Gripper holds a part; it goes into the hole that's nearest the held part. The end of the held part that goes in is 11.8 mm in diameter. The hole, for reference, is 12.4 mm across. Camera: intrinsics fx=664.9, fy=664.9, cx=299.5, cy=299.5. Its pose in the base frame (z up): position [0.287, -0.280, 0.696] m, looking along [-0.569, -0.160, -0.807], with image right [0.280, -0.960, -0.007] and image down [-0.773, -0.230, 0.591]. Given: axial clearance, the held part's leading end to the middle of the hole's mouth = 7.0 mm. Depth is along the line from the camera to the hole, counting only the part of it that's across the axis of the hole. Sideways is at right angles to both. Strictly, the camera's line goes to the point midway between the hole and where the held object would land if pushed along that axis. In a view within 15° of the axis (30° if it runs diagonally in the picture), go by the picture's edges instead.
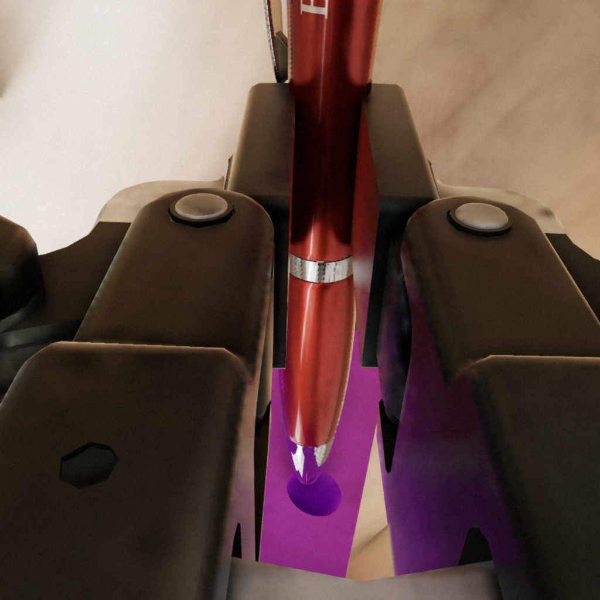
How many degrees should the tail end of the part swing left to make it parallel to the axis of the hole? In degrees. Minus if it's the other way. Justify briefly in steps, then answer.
Leading end at (307, 478)
50 mm back along its center line: (321, 277)
If it were straight, that would be at (395, 287)
The difference has a component of 70.0 px left
At about 6.17 px/mm, that's 70.0 / 6.17 = 11.3 mm
Its tail end leans asin(11.3 / 50) = 13° that way, so its leading end points right
Answer: -13
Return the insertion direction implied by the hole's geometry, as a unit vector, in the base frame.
[-1.00, 0.00, 0.00]
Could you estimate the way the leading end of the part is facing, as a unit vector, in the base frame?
[-0.97, -0.24, 0.00]
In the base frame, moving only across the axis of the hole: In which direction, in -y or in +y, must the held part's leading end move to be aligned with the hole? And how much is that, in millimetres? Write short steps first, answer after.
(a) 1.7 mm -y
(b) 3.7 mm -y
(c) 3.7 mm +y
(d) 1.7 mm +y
Move right ≈ 2.5 mm, along [0.00, -0.94, 0.35]
Move away from the camera ≈ 3.8 mm, along [0.00, -0.35, -0.94]
y: 2.5 × -0.94 + 3.8 × -0.35 = -3.7 mm
Answer: b
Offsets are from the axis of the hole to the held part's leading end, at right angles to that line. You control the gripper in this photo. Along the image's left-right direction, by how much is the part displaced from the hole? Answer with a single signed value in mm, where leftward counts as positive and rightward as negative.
+2.5 mm
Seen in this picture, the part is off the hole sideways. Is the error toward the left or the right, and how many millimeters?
Toward the left, 2.5 mm
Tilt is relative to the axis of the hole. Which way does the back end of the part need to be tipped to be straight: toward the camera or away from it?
The back end needs to be tipped away from the camera.
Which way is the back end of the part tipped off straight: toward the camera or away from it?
The back end is tipped toward the camera.
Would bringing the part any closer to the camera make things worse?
Yes
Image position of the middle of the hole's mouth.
(314, 491)
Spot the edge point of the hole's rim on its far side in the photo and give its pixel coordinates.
(323, 471)
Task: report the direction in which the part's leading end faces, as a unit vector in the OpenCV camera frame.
[-0.04, 0.80, 0.59]
